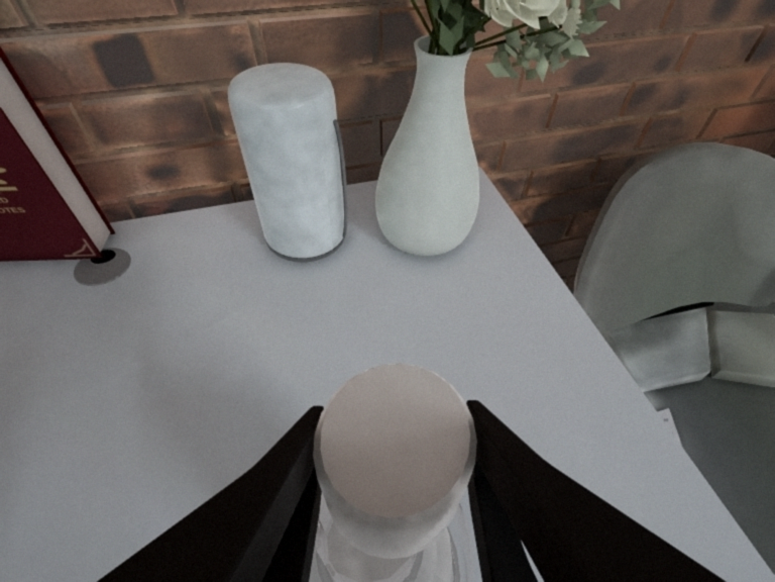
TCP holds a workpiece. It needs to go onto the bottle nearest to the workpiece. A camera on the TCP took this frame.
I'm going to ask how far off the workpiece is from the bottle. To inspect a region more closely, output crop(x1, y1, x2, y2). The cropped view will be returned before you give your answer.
crop(310, 322, 570, 582)
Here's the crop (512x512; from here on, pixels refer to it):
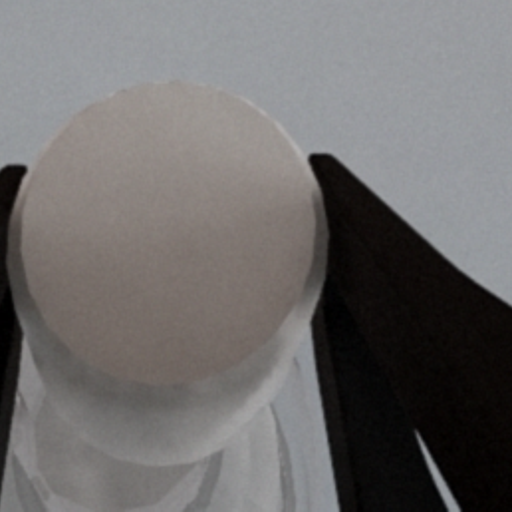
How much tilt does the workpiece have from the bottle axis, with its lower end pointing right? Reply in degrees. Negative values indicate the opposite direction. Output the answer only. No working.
1
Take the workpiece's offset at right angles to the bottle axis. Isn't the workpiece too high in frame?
Yes
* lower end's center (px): (165, 304)
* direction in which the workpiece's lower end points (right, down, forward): [0.00, 0.65, 0.76]
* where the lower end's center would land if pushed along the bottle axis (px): (161, 350)
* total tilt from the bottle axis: 1°
